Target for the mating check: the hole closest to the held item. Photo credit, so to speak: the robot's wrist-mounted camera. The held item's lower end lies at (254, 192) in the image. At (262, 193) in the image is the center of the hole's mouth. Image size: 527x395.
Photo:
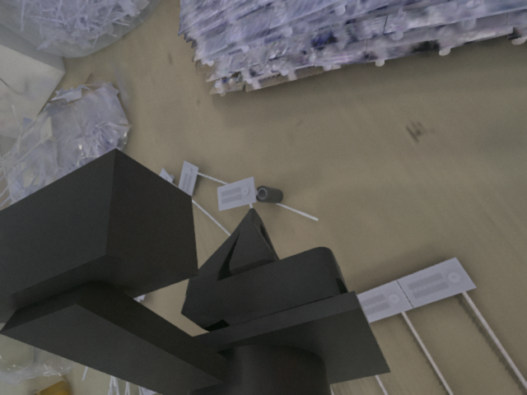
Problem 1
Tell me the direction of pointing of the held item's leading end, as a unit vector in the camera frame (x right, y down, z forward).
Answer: [0.57, 0.10, 0.82]
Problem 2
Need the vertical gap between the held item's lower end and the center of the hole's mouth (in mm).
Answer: 11.5 mm
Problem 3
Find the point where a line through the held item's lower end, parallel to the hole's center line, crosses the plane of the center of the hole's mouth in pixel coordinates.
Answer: (261, 194)
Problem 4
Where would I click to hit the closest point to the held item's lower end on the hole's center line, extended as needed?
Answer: (255, 192)
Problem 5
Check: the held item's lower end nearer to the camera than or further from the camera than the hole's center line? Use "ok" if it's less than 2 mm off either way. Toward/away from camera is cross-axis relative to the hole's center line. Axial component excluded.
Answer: ok
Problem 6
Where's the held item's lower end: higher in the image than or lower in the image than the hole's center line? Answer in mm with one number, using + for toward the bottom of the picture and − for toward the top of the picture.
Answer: +0.3
